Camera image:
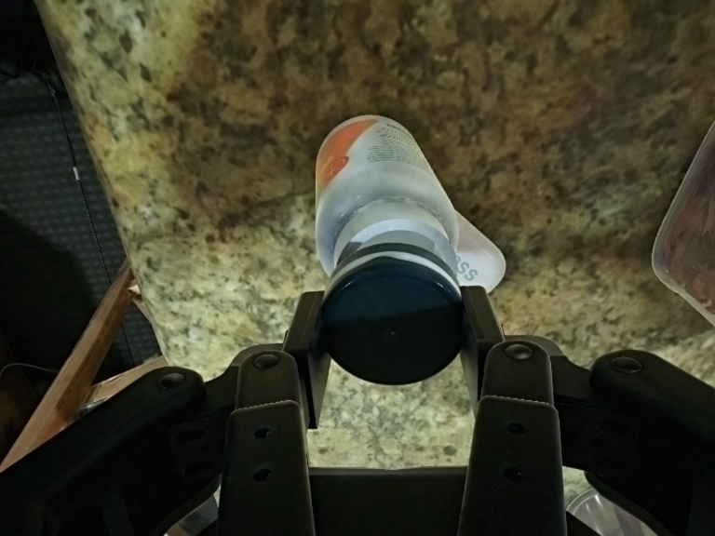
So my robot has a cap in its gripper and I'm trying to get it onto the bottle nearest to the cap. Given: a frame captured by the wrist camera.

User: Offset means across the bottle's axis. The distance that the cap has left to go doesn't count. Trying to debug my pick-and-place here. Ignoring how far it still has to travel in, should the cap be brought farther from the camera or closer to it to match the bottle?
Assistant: Closer
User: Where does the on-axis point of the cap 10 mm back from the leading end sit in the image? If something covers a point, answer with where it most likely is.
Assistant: (392, 322)
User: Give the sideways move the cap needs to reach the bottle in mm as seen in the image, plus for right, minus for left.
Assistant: +3.1 mm
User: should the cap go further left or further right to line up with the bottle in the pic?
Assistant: further right
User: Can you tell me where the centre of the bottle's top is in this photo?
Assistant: (396, 275)
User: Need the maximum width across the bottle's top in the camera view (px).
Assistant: 123
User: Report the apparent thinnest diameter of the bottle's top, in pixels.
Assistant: 104
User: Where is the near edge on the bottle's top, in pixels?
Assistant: (384, 220)
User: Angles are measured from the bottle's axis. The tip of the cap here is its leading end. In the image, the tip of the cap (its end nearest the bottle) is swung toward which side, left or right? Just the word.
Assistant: right
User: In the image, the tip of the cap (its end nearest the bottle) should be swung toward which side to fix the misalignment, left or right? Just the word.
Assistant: left
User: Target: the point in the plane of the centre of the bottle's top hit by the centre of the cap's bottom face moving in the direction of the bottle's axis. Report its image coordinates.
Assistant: (388, 283)
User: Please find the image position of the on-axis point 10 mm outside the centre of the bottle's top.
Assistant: (401, 292)
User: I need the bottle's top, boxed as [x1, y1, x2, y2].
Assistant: [335, 219, 457, 325]
